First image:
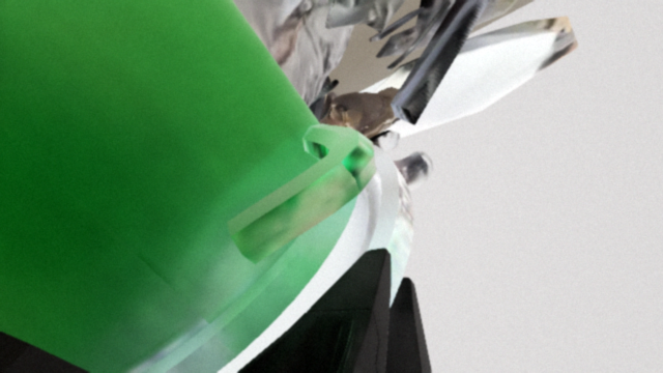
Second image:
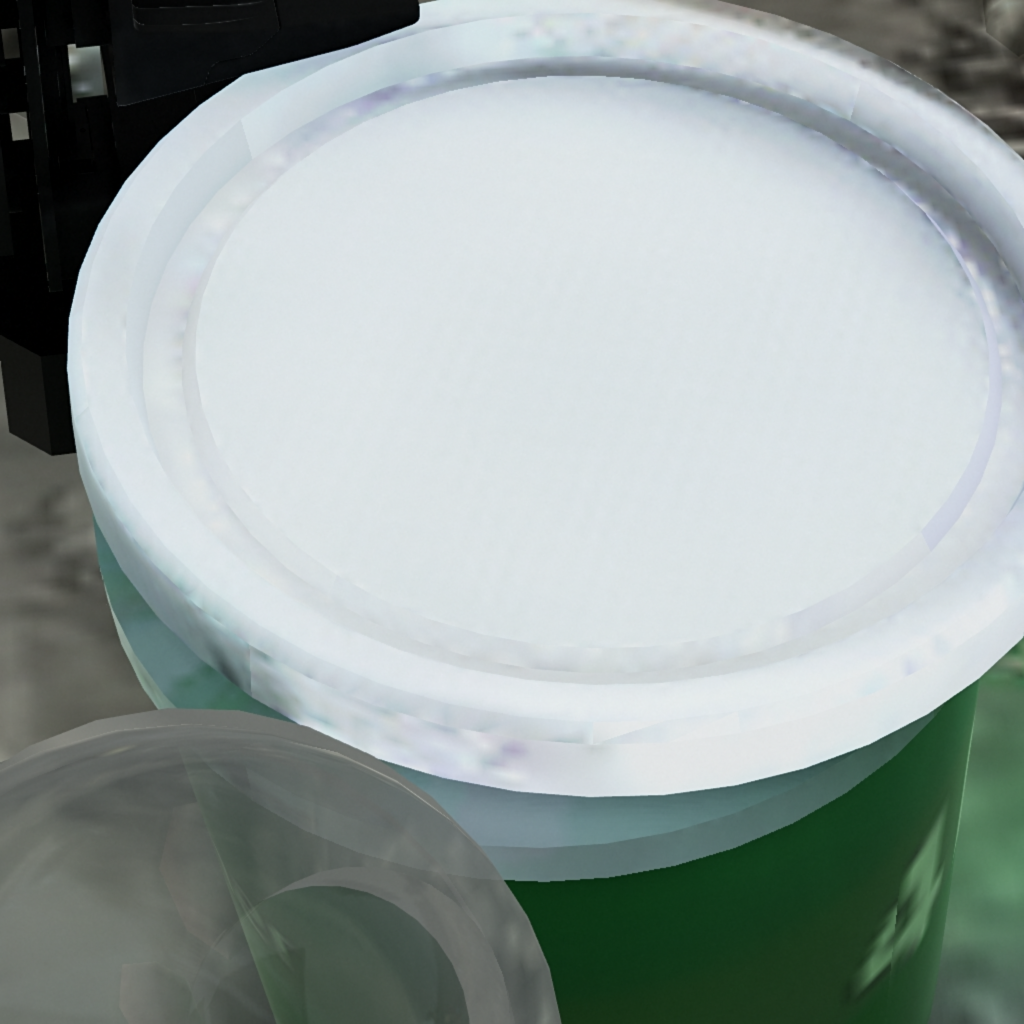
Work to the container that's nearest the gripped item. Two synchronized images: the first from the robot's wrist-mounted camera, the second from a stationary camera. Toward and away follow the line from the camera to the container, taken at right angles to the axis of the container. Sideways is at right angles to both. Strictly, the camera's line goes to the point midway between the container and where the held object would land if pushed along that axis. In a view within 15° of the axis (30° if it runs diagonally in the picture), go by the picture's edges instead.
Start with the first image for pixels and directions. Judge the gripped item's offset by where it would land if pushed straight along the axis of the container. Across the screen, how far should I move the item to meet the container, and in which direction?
12 mm to the left
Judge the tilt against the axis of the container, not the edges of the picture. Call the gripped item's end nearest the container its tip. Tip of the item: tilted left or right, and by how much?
Left by 6°
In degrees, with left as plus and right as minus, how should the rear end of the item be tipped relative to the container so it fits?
+6°
